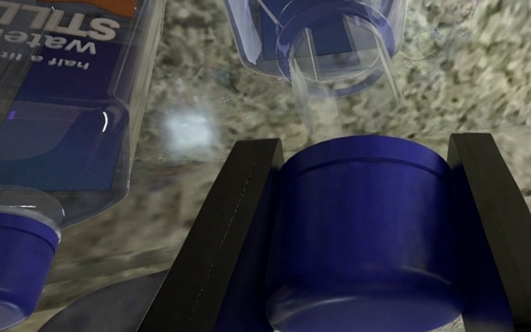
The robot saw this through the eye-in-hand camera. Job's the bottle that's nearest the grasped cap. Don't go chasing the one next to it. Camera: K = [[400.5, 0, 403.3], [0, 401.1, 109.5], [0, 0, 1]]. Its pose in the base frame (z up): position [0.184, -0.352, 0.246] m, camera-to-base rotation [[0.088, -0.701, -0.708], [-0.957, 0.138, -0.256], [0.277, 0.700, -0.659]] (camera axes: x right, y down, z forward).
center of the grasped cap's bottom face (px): (366, 187)
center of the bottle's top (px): (353, 107)
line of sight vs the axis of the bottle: 46°
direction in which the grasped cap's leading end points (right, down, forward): [-0.07, -0.76, 0.65]

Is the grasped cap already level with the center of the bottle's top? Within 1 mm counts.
no
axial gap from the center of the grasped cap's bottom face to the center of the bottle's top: 26.0 mm
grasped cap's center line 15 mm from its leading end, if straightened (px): (386, 266)
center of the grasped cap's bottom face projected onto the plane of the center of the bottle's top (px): (341, 91)

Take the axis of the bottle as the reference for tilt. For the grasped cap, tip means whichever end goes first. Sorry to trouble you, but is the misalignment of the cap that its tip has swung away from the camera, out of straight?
No

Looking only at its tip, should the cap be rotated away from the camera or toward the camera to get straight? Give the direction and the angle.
Away from the camera, 2°

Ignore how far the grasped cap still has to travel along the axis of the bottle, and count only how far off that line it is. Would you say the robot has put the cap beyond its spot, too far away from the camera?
No

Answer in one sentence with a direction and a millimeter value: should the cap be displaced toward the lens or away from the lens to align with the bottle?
It should be displaced 6.0 mm away from the lens.

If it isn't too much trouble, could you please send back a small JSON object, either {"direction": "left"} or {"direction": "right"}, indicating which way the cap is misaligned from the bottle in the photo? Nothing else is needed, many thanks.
{"direction": "left"}

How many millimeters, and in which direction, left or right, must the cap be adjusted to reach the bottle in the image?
1.6 mm, right

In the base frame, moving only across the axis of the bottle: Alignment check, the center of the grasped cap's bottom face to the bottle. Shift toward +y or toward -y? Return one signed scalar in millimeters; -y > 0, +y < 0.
2.7

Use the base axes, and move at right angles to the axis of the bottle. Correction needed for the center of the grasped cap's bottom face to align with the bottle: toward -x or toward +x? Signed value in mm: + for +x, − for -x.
-5.7

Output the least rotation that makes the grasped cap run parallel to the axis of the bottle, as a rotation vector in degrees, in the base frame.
[12, 4, 0]

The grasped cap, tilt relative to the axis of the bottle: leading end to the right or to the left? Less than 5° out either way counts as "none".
right

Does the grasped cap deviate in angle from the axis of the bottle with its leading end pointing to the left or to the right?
right

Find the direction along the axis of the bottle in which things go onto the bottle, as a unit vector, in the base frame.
[0.00, 0.00, -1.00]
